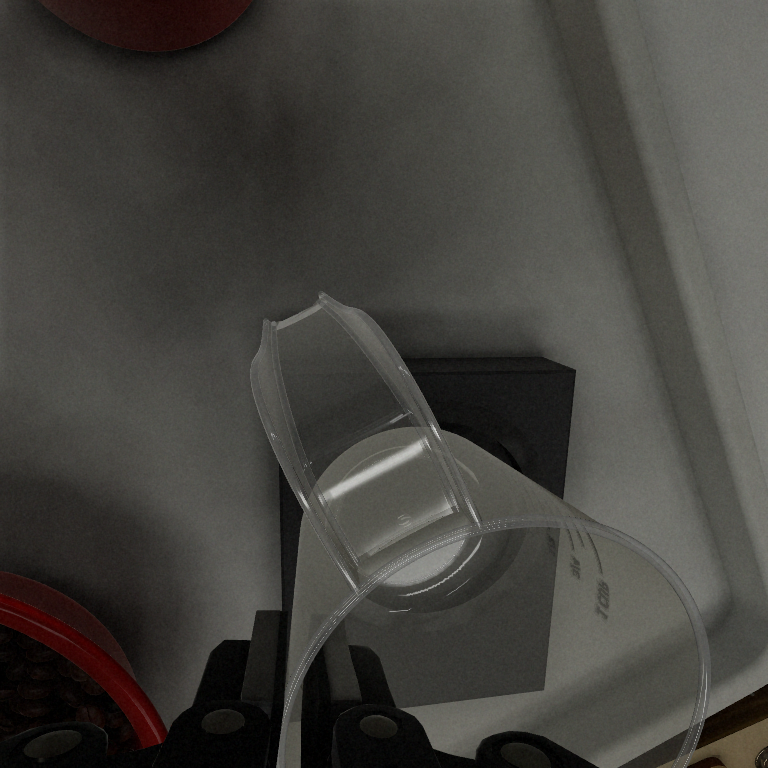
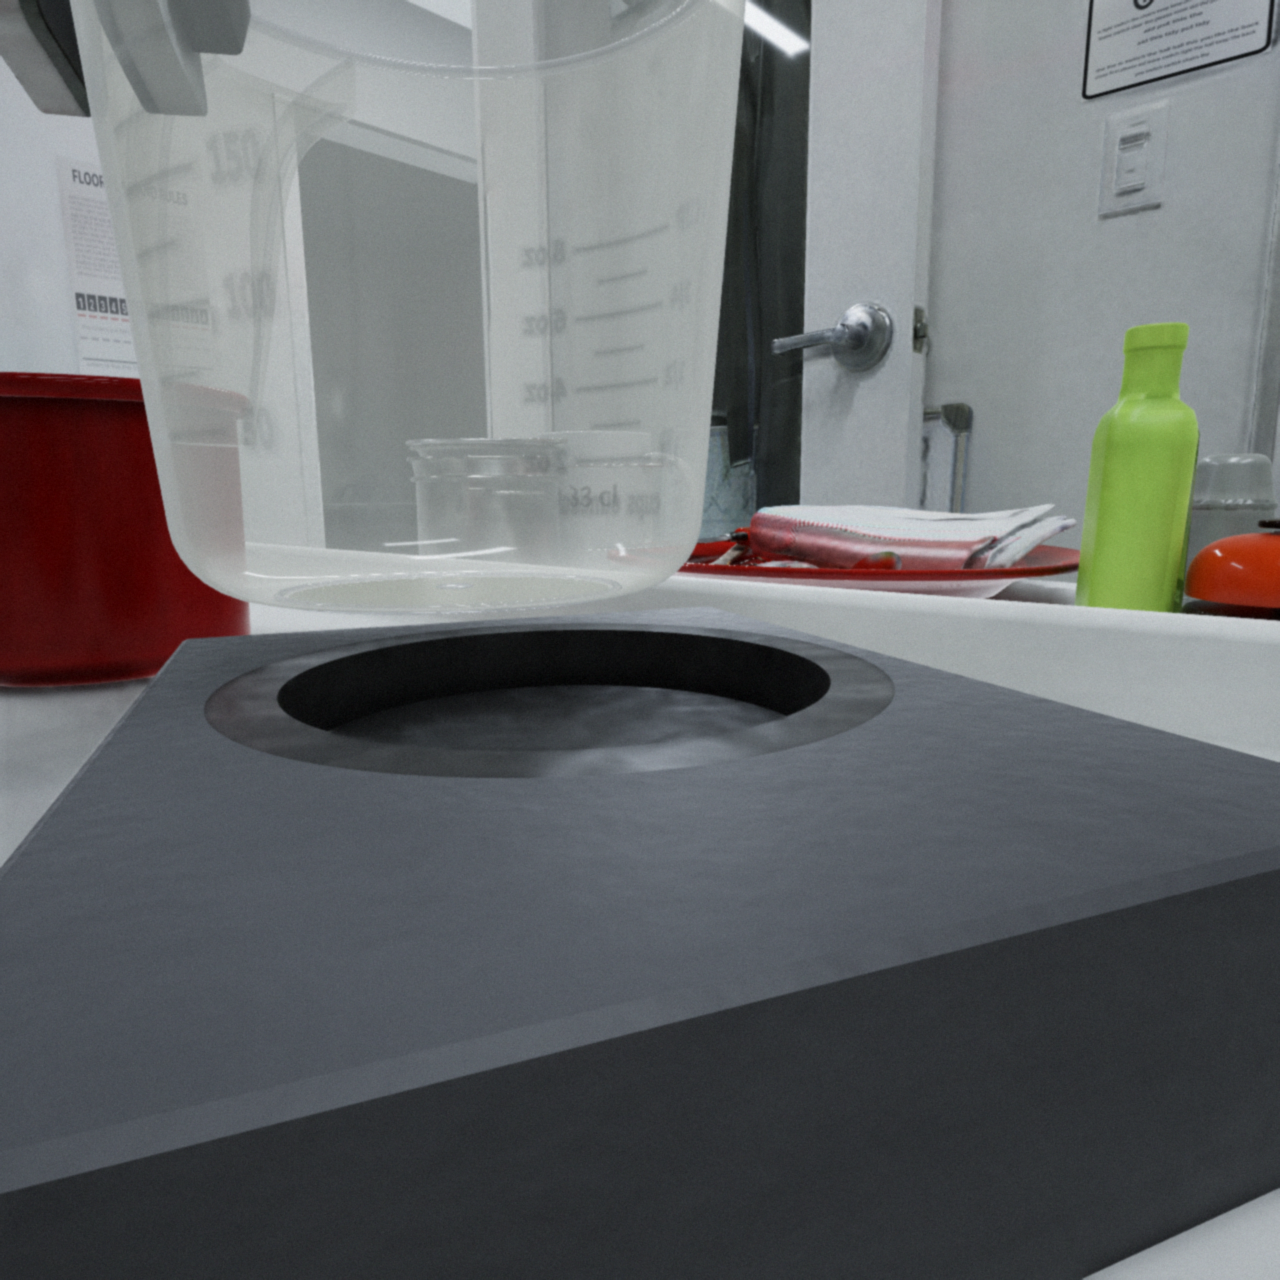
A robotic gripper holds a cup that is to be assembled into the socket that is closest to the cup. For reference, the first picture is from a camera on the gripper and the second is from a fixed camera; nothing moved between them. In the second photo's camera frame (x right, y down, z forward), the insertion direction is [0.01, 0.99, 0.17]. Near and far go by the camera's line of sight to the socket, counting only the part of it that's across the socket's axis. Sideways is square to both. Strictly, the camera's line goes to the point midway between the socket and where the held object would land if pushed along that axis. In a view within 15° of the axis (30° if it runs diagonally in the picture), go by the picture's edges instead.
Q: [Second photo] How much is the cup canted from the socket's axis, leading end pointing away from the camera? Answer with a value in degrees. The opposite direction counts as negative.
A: -1

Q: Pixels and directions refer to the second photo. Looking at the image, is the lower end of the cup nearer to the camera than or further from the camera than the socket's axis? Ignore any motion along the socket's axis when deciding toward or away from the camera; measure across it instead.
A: Further

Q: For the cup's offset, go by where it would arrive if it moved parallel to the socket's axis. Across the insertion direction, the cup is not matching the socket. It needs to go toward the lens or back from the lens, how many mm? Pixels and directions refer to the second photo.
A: Toward the lens, 4.1 mm.

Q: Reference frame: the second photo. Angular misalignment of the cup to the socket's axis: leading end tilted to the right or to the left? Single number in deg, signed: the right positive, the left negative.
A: 0
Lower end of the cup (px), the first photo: (403, 519)
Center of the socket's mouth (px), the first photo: (432, 521)
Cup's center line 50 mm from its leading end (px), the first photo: (449, 611)
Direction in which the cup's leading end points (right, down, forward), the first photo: [-0.18, -0.21, 0.96]
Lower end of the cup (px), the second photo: (455, 593)
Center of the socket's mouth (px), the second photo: (561, 671)
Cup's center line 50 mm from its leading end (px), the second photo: (439, 209)
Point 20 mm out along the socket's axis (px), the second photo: (558, 526)
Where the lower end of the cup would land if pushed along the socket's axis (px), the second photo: (458, 669)
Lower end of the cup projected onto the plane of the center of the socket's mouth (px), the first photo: (397, 504)
